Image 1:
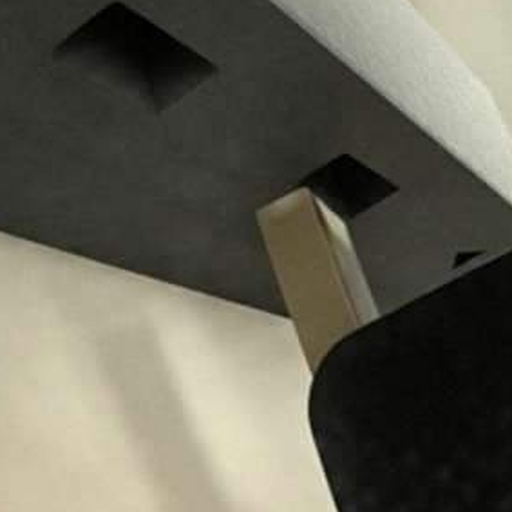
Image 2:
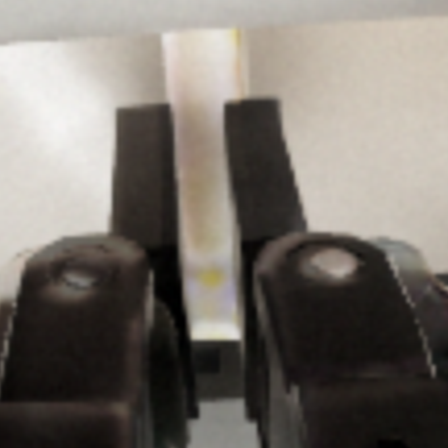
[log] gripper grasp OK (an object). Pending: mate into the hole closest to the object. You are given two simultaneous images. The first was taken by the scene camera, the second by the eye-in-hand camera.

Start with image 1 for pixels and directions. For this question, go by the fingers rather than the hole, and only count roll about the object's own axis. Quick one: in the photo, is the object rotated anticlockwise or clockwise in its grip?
It's rotated clockwise in its grip.

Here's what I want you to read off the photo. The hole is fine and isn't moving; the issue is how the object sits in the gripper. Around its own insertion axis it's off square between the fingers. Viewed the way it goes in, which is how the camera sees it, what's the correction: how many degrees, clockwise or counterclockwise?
12 degrees counterclockwise

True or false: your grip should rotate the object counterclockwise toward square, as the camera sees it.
True

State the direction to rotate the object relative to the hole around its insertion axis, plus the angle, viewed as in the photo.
counterclockwise, 11°

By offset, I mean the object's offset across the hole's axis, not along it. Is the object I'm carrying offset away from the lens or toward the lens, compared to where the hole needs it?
It's offset toward the lens.

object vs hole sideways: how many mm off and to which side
4 mm, left

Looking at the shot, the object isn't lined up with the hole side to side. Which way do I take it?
Right

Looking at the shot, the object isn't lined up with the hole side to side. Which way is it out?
Left
